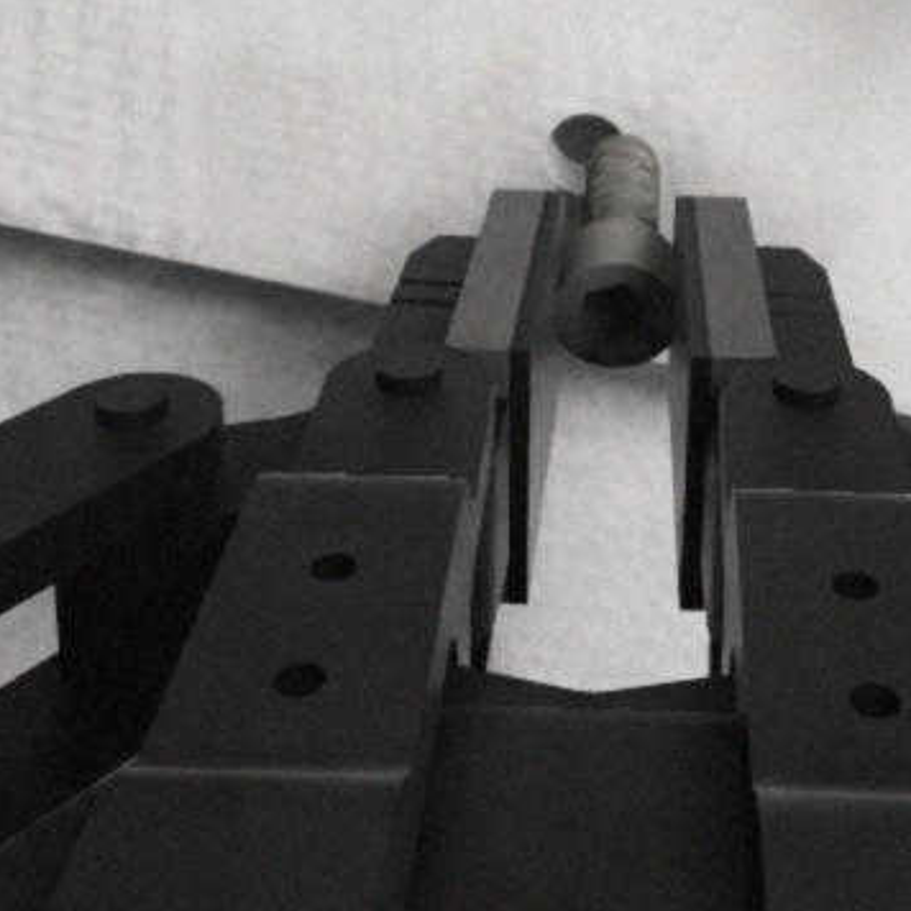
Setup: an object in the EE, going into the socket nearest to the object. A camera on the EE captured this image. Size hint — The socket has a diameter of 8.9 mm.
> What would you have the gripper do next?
Tilt the object's tail end 17° toward the top of the picture, pivoting on its leading end. Move the object 4.3 mm to the left and 0.5 mm toward the top of the picture. Then slide it straight in.
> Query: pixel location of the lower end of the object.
(623, 165)
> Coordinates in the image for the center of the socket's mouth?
(585, 154)
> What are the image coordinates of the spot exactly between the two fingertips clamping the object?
(615, 315)
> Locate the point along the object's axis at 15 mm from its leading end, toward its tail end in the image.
(619, 241)
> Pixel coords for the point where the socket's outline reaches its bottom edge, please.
(585, 194)
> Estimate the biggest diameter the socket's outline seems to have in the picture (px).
81 px
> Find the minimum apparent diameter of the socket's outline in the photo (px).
79 px
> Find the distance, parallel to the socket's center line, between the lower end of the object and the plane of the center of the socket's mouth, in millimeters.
Unclear from nearly end-on: roughly 0 to 18 mm. A side view would help.
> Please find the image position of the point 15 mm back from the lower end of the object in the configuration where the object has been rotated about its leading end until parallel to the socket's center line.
(621, 200)
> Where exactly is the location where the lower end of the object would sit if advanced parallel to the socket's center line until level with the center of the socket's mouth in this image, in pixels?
(624, 159)
